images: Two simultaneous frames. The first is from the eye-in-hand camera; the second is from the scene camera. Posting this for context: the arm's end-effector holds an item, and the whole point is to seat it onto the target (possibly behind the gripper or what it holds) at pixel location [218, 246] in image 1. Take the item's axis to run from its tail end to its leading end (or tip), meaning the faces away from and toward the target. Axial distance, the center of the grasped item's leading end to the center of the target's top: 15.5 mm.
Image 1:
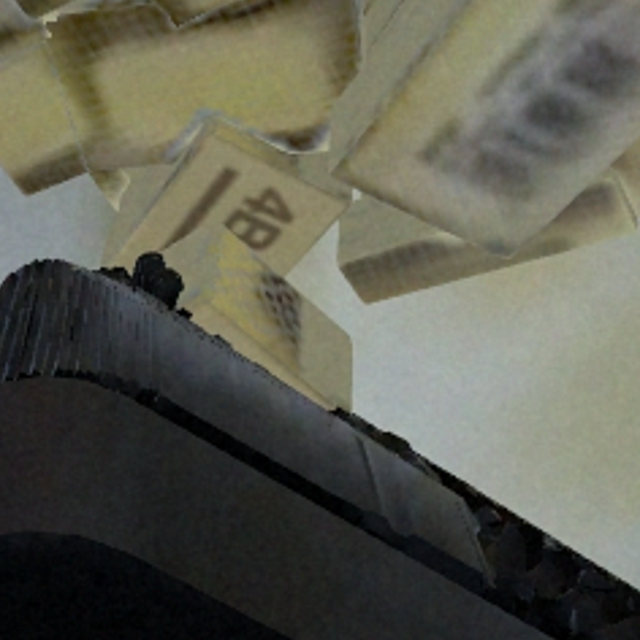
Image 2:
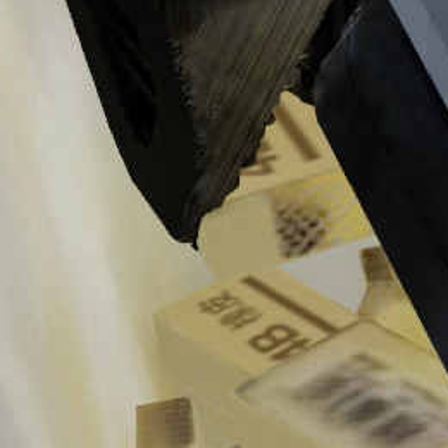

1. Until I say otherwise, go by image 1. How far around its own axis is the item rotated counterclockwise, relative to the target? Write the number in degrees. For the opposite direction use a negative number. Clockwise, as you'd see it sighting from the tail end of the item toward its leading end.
-18

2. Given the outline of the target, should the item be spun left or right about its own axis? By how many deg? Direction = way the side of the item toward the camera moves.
Left, 18 deg

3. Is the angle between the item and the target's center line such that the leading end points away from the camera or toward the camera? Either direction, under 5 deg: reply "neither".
neither

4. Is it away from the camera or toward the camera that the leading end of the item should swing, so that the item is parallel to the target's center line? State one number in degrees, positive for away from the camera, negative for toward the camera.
0

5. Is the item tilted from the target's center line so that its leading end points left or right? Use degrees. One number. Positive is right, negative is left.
-1

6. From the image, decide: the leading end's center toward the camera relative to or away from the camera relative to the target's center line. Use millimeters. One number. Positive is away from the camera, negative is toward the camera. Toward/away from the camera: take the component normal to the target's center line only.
0

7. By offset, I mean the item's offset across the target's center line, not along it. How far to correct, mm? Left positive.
-4 mm

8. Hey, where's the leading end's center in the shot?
(169, 343)

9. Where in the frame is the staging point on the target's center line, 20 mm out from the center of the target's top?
(199, 381)

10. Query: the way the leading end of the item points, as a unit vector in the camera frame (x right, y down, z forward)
[0.13, -0.70, 0.71]

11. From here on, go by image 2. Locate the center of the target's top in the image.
(265, 320)

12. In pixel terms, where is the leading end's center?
(260, 203)

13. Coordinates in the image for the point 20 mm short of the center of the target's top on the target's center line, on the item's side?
(238, 187)

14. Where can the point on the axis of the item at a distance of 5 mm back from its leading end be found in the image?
(253, 169)

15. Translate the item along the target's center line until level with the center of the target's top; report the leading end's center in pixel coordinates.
(280, 305)

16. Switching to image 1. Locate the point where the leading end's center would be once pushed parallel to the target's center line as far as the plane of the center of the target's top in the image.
(186, 240)

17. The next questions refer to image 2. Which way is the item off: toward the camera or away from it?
Away from the camera, 3 mm.

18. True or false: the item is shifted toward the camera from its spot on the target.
False
